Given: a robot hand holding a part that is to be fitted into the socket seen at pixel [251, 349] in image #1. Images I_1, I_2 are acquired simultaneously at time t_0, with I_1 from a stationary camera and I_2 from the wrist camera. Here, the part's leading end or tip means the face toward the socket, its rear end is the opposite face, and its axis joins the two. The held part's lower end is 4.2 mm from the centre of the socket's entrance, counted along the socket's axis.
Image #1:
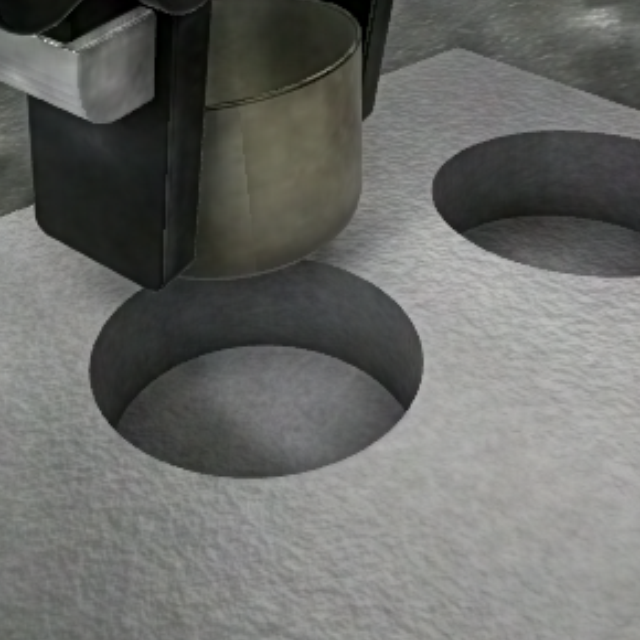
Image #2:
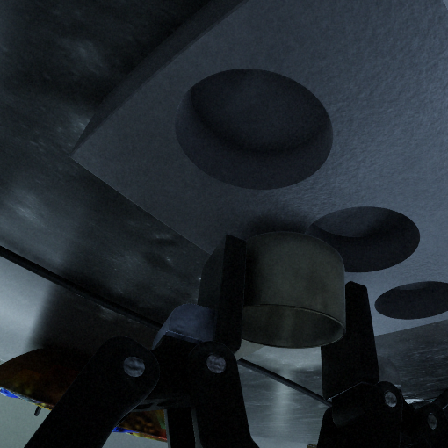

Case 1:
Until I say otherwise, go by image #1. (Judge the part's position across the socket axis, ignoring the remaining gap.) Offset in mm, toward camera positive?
-26.0 mm
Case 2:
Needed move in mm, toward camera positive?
26.0 mm
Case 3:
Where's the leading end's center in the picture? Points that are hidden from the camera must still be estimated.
[226, 215]
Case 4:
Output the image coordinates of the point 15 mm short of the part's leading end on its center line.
[215, 126]
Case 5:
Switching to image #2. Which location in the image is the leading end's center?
[288, 256]
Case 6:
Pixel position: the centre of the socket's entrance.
[361, 243]
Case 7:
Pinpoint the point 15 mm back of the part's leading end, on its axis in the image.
[284, 295]
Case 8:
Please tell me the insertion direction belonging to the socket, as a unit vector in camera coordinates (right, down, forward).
[0.12, -0.78, 0.62]
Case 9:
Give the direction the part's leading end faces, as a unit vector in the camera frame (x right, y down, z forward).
[0.12, -0.79, 0.60]
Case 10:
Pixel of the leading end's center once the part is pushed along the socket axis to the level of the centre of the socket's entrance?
[289, 247]
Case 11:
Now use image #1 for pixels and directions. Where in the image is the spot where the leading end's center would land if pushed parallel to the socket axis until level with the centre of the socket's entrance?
[228, 238]
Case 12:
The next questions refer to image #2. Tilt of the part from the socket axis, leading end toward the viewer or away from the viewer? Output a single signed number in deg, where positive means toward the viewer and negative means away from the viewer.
1
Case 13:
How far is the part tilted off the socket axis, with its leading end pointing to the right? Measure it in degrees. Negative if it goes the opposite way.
0
